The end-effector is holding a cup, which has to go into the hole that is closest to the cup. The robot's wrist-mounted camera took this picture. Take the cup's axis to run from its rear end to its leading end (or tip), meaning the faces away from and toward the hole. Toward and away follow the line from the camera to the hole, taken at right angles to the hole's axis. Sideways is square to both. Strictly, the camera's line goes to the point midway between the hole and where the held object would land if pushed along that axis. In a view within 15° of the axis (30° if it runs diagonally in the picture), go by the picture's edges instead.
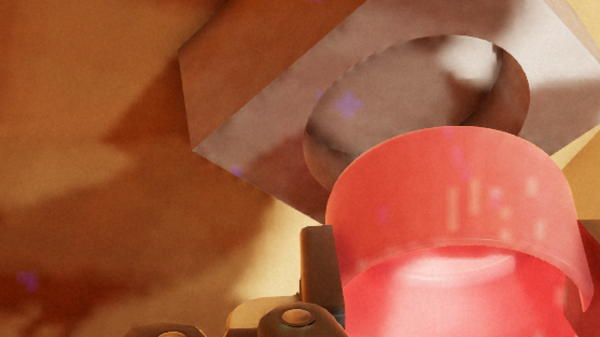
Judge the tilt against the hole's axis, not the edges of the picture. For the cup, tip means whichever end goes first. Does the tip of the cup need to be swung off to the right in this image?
No.
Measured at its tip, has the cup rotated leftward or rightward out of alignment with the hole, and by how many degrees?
Rightward, 12°
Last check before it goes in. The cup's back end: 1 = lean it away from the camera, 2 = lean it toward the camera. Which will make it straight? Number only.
1
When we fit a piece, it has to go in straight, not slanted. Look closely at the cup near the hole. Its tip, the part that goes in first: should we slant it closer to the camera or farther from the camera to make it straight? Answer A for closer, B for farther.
A
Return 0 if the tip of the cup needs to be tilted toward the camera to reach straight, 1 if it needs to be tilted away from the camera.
0
